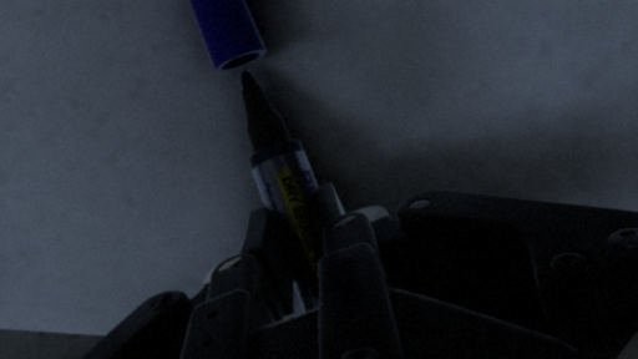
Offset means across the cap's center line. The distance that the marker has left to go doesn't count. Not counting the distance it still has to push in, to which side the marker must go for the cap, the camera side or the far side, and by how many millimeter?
To the camera side, 4.7 mm.

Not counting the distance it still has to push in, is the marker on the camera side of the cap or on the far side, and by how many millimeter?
On the far side, 4.7 mm.

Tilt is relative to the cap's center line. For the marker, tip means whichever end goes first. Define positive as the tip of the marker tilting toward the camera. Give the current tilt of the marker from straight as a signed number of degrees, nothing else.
-13

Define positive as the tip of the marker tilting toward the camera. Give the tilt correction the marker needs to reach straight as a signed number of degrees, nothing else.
13

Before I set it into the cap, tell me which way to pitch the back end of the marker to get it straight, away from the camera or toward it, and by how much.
Away from the camera by 13°
